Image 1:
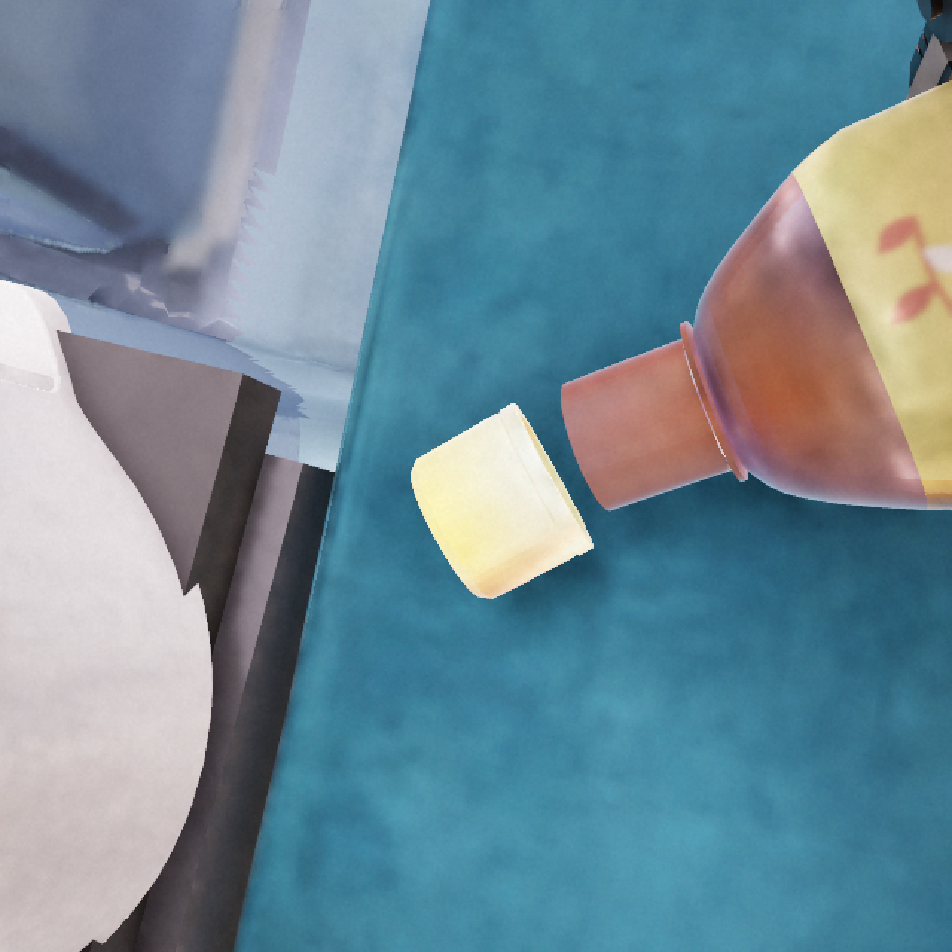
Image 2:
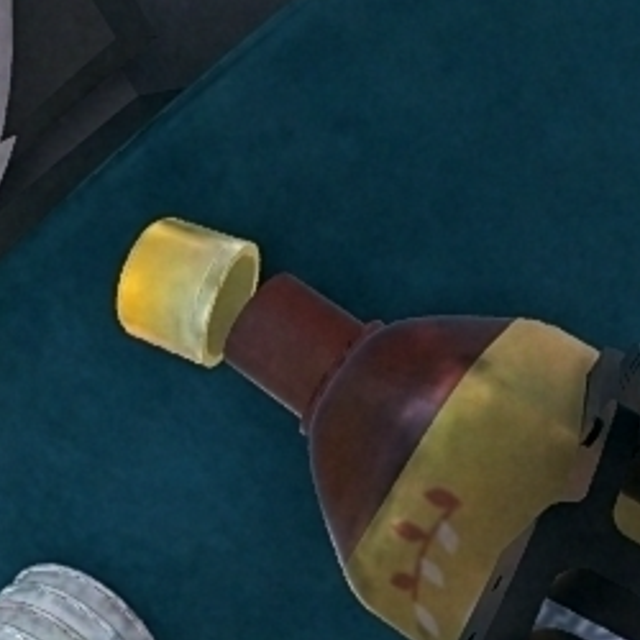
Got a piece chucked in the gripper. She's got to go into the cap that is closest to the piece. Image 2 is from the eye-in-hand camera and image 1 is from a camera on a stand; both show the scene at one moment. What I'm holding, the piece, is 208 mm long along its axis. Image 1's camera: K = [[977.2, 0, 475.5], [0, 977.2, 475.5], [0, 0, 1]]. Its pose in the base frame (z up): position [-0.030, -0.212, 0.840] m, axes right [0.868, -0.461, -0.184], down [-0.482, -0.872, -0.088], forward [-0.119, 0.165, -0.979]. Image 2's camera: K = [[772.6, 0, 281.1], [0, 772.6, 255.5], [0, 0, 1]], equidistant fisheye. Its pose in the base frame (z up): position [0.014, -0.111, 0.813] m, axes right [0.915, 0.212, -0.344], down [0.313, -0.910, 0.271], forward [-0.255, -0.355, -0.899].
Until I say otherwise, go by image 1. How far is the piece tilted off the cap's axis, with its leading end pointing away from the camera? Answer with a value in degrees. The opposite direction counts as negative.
12

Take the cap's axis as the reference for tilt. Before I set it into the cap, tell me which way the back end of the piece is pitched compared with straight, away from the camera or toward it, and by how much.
Toward the camera by 12°

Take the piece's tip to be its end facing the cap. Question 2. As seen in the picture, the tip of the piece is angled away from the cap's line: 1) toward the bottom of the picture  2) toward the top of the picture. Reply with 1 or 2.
2

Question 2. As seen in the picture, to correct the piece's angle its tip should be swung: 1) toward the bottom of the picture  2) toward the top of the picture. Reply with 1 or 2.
1

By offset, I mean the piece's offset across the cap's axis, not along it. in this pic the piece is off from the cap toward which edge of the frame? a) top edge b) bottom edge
a

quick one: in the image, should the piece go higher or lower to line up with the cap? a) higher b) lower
b
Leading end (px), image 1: (587, 447)
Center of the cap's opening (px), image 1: (553, 474)
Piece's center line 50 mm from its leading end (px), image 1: (862, 343)
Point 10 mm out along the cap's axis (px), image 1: (600, 449)
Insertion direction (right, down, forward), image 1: [-0.87, 0.48, 0.12]
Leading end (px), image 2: (258, 318)
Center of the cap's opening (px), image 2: (231, 305)
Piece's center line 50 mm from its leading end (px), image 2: (442, 442)
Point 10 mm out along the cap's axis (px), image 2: (270, 319)
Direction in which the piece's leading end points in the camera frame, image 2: [-0.78, -0.51, 0.36]
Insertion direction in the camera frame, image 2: [-0.92, -0.31, 0.25]
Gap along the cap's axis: 8.1 mm
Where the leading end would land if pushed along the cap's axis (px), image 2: (226, 306)
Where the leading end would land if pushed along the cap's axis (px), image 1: (549, 468)

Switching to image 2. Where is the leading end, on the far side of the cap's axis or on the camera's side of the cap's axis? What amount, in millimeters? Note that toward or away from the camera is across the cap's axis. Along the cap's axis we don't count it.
Camera's side, 3.5 mm

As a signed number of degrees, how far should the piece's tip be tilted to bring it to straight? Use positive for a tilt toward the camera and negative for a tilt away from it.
+6°
